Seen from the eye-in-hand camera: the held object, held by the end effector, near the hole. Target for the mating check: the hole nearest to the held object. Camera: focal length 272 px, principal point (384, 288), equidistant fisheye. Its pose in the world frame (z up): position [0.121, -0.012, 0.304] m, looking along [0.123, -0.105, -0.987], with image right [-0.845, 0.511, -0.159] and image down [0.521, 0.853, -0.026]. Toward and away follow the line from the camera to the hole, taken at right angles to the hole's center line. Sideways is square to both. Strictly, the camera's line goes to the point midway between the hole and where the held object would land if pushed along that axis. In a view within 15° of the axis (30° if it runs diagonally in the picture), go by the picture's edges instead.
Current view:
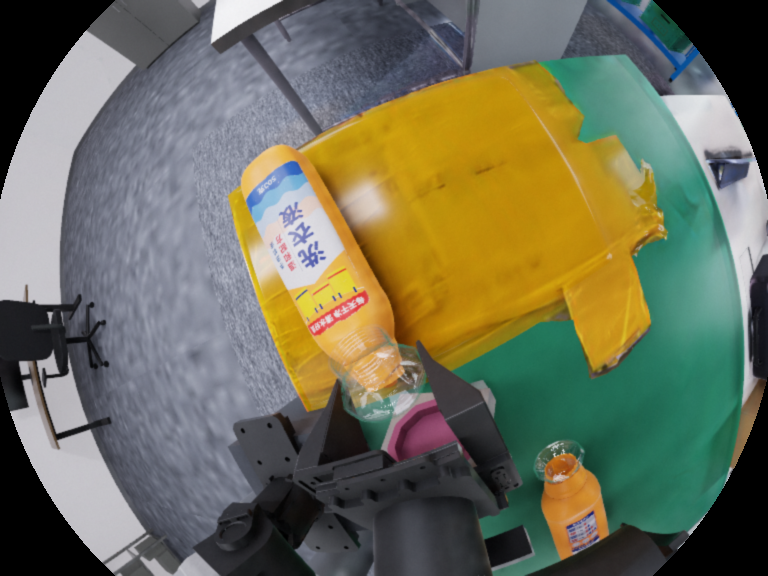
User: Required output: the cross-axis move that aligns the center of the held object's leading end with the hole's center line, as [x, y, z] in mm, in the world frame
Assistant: [-0.1, 7.7, 12.7]
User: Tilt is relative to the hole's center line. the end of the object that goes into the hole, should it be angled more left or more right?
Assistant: right
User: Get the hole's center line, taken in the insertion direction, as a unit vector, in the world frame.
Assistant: [0.00, 0.85, -0.52]
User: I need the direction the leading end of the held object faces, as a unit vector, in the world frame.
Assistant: [0.06, 0.86, -0.50]
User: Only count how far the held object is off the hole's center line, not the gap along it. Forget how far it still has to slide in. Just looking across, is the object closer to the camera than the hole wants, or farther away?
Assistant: farther away
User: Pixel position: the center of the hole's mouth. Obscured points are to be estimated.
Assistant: (430, 438)
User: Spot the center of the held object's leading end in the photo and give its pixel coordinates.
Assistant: (387, 386)
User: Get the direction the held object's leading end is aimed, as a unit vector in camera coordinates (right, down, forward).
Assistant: [0.47, 0.78, 0.41]
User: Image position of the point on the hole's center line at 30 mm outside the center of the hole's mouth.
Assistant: (414, 424)
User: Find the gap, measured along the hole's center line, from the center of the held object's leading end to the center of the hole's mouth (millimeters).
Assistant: 65.1 mm
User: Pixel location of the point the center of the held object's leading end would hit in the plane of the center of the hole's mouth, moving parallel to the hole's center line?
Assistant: (425, 425)
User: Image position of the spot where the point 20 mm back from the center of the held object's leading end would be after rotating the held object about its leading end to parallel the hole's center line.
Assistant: (372, 370)
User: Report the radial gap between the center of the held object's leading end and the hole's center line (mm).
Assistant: 14.8 mm
